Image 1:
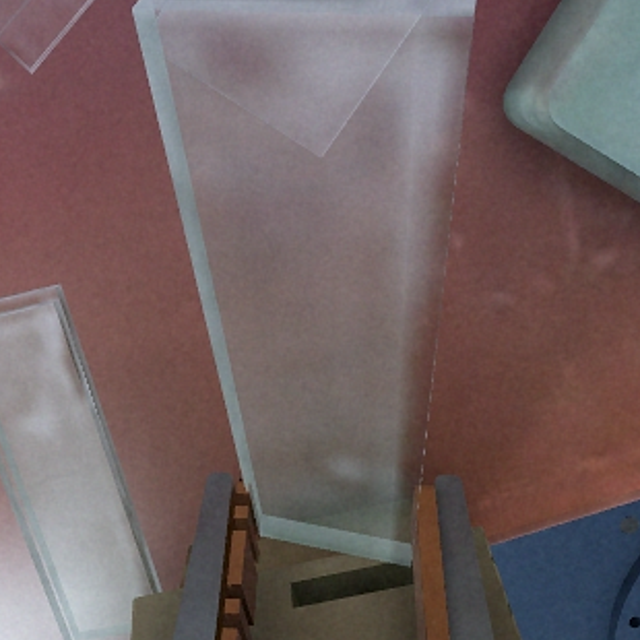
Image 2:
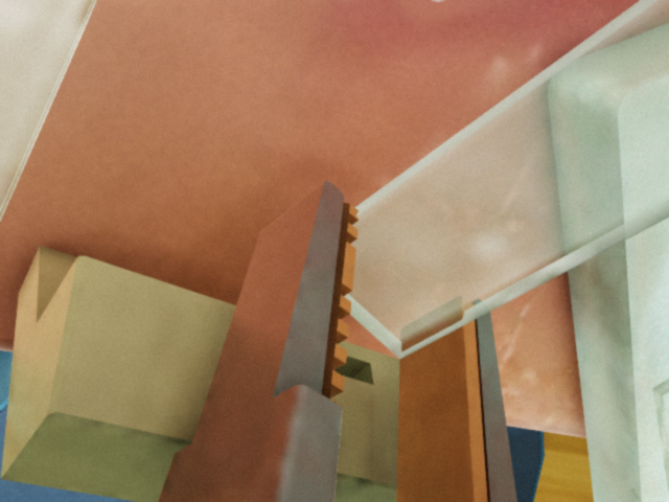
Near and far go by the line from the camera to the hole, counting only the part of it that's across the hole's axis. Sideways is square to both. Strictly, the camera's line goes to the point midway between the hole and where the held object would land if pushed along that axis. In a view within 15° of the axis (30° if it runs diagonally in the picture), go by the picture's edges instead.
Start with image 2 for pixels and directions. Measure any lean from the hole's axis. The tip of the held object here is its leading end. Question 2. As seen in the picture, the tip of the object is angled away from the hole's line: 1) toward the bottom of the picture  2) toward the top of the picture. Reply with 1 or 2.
2
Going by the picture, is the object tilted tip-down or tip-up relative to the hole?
tip-up
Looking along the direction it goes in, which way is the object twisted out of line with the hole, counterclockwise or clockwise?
It's twisted 21° clockwise out of line.
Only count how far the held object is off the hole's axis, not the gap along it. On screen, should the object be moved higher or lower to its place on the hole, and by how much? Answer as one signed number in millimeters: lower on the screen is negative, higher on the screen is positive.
-2 mm
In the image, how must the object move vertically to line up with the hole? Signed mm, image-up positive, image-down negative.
-2 mm
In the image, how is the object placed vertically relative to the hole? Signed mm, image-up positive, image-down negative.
+2 mm
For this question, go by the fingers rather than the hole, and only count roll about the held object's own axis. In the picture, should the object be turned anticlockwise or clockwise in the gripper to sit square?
anticlockwise
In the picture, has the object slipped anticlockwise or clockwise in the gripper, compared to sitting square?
clockwise
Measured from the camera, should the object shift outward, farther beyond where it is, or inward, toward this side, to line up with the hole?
Outward
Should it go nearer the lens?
No
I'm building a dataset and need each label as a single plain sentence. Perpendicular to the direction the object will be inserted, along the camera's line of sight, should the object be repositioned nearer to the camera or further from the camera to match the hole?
It should be repositioned further from the camera.
